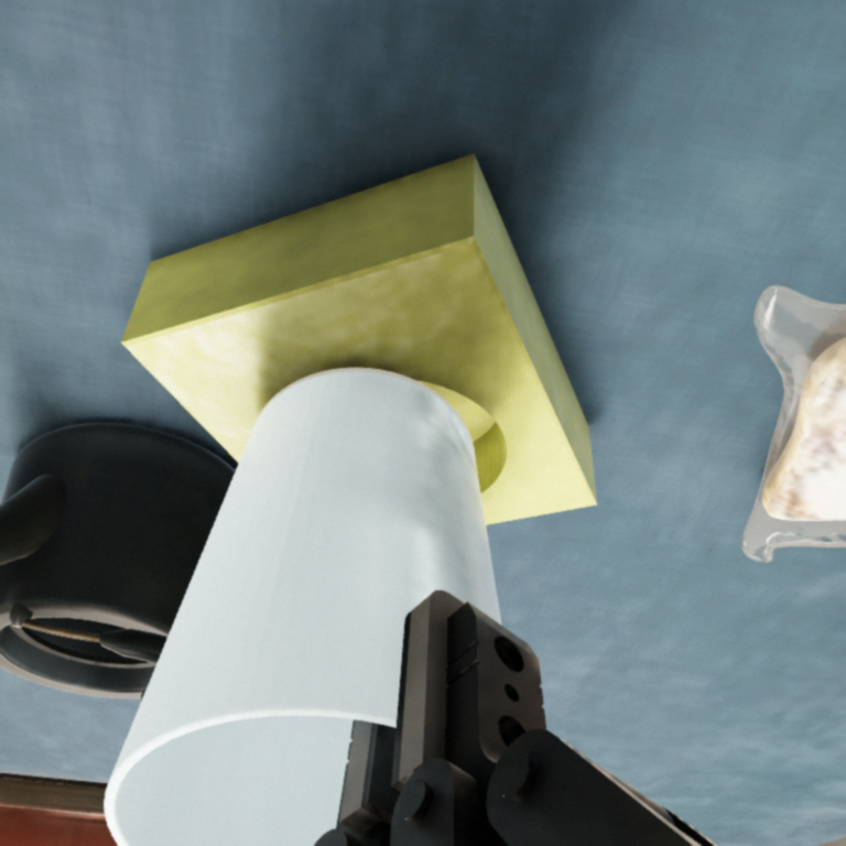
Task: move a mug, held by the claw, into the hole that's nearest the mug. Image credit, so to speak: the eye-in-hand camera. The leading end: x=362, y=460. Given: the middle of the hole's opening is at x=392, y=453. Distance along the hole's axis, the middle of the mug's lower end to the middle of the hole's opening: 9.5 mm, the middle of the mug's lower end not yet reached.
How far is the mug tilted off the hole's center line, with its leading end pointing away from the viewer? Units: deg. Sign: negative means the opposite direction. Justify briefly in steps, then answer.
If it were straight, the mug would be seen about 54° from end-on
It's seen about 40° from end-on
Its back end leans 54 - 40 = 14° toward the viewer, so its leading end points away from the viewer
Answer: 14

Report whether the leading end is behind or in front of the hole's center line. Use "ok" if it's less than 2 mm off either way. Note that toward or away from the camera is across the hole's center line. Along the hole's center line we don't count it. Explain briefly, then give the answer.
Leading end at x=362, y=460, hole at x=392, y=453
Gap along the axis ≈ 9.5 mm
Pushed straight in, it lands at x=365, y=433
Its miss has a component of 17.3 px toward the viewer
Scale that way ≈ 2.08 px/mm
Offset = 17.3 / 2.08 = 8.3 mm
Answer: in front
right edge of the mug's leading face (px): x=474, y=470
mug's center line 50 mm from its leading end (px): x=346, y=598
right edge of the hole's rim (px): x=505, y=463
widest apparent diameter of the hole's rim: 229 px
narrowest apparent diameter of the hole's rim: 136 px
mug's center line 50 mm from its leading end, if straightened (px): x=344, y=627
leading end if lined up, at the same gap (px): x=390, y=479
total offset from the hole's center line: 11.8 mm
